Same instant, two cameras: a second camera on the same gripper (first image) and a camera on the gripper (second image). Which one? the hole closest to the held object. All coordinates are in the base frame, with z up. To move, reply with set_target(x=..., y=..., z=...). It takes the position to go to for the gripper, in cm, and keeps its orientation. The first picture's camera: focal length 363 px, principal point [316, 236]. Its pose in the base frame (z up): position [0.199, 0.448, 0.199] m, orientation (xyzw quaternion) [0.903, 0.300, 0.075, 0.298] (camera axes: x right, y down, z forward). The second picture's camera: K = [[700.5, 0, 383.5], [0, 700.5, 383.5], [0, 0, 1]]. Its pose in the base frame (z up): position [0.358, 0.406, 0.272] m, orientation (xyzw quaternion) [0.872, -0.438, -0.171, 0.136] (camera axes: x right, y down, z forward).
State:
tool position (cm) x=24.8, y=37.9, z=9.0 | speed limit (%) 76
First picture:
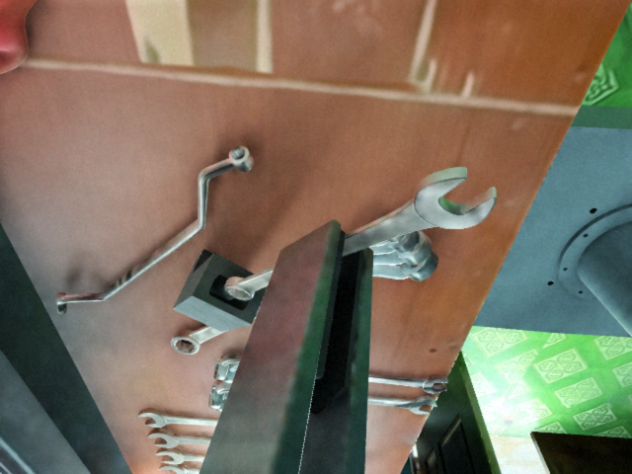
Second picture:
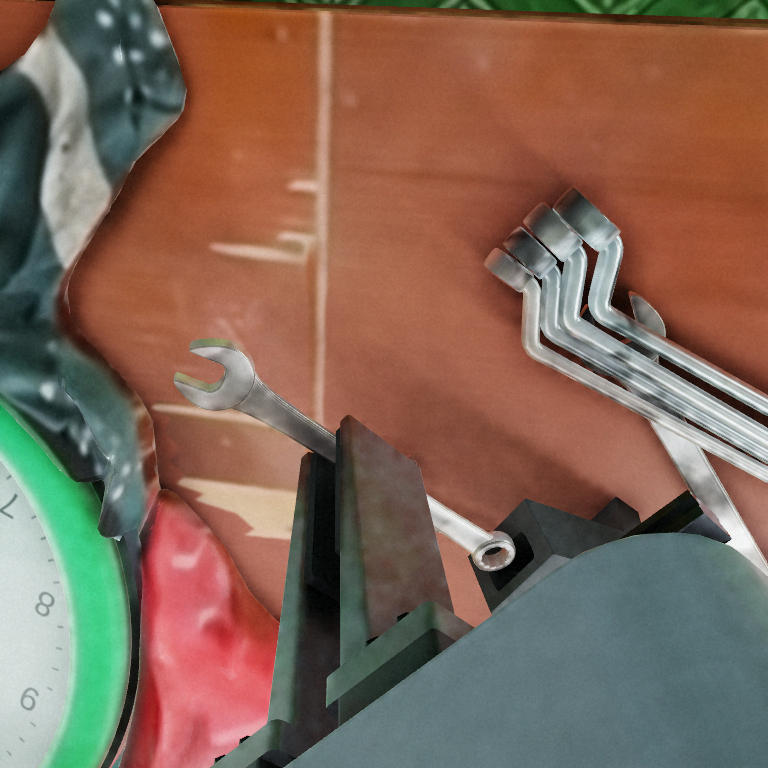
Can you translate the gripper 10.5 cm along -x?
set_target(x=14.3, y=37.9, z=9.0)
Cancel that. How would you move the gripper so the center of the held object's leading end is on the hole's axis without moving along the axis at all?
set_target(x=24.8, y=37.9, z=9.0)
